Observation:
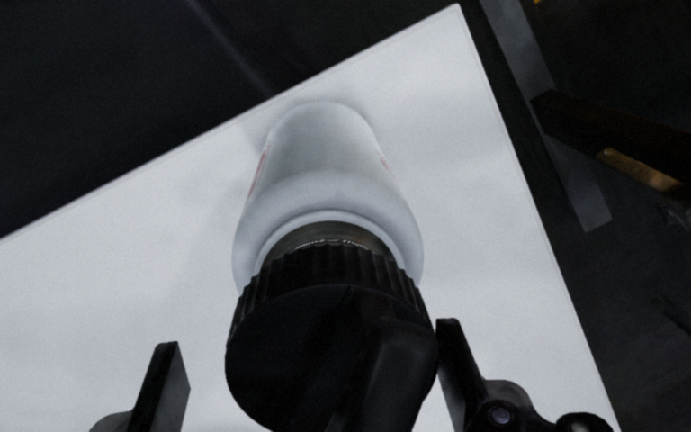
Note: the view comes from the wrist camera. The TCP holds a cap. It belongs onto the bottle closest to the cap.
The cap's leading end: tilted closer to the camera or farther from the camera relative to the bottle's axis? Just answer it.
Closer

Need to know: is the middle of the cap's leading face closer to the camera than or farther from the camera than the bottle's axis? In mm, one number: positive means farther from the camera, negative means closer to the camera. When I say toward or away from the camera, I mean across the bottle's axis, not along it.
-6.4

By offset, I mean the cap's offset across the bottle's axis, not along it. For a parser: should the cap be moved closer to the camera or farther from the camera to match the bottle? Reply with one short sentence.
It should be moved farther from the camera.

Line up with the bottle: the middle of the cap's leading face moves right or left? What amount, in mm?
Right, 0.5 mm

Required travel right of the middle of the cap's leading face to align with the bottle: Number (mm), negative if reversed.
+0.5

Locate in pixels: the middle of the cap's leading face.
[330, 324]

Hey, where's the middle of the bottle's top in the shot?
[330, 303]

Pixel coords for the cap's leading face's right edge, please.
[425, 318]

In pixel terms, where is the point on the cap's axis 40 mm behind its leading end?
[335, 414]

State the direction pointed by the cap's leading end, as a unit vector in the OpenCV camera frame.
[-0.06, -0.48, 0.88]

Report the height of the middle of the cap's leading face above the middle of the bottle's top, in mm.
25.3 mm

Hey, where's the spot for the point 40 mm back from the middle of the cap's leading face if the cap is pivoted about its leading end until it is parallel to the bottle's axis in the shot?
[335, 401]

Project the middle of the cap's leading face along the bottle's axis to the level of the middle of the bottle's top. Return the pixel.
[328, 289]

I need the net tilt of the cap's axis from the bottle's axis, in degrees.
6.9°
